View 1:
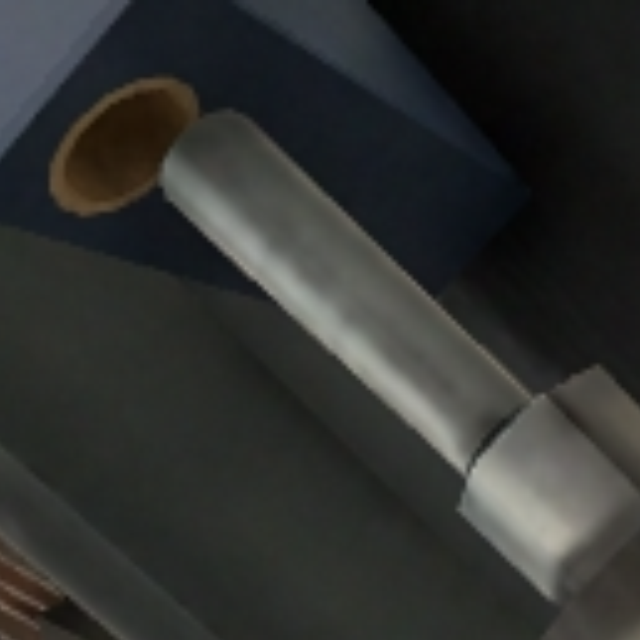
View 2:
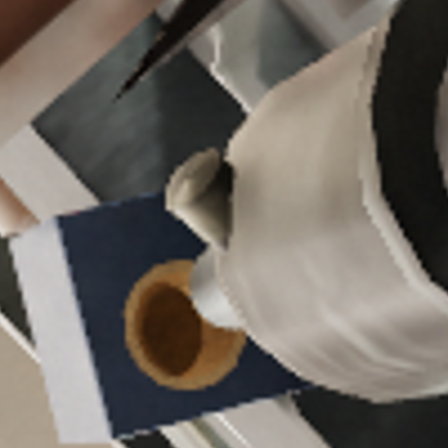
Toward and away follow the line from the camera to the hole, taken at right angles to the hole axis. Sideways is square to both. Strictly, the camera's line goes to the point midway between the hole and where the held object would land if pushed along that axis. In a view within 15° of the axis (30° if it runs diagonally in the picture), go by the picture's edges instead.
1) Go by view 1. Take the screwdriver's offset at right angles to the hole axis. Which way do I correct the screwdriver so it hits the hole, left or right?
left
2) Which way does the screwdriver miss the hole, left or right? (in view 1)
right
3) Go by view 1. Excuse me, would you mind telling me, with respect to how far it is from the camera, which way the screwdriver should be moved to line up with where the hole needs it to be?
Nearer the camera
